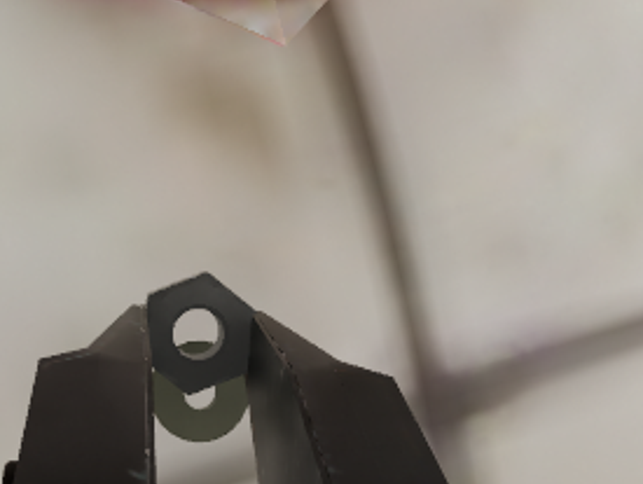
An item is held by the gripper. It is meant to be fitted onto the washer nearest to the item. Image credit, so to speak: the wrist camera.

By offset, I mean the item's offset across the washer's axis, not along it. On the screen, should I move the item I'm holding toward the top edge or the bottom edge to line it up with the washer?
bottom
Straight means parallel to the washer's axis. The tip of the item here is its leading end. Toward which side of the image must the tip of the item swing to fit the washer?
Left
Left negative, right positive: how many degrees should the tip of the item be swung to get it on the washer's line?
-8°
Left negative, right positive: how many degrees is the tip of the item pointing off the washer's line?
8°
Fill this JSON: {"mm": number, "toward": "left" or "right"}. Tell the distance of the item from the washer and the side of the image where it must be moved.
{"mm": 3.3, "toward": "right"}
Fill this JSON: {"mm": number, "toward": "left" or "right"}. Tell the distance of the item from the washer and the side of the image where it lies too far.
{"mm": 3.3, "toward": "left"}
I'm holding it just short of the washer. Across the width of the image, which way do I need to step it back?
To the right.
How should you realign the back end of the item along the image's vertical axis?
Tilt it up
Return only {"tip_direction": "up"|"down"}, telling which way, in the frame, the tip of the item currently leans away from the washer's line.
{"tip_direction": "up"}
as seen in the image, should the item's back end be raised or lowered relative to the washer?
it should be raised.
